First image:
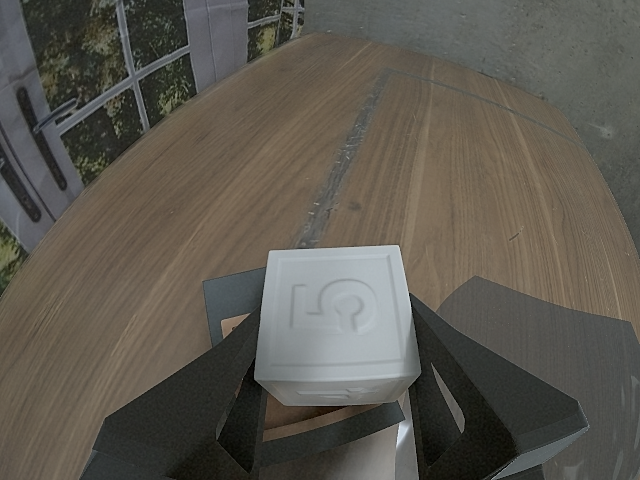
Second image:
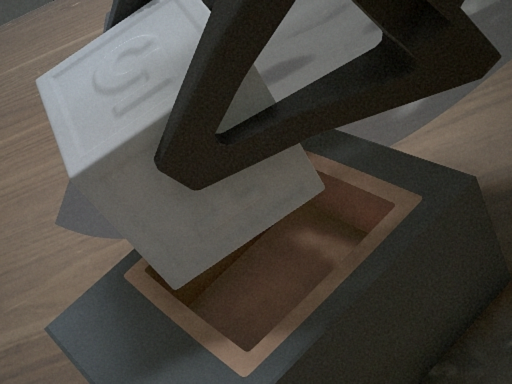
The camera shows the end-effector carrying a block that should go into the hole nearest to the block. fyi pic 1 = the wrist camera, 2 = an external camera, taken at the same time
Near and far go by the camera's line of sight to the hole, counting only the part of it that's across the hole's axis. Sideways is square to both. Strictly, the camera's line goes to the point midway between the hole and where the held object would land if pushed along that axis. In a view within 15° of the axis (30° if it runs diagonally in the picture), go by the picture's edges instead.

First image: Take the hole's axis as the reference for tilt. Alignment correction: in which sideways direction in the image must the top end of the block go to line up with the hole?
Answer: Right

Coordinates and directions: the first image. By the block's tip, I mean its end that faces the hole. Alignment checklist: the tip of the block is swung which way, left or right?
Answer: right

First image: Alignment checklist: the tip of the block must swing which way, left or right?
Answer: left

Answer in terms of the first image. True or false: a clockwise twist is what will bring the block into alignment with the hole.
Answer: False

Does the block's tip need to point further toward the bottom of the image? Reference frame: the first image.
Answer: No

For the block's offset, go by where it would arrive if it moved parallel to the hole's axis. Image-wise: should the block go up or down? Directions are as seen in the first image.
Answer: Down

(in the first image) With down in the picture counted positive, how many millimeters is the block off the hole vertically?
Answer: -2.9 mm

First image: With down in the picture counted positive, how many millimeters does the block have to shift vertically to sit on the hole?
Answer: 2.9 mm

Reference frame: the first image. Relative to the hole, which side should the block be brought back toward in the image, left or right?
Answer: Left

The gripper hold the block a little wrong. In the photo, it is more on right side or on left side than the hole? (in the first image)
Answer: Right side

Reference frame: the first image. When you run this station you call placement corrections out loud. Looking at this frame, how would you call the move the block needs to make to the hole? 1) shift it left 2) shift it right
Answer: 1
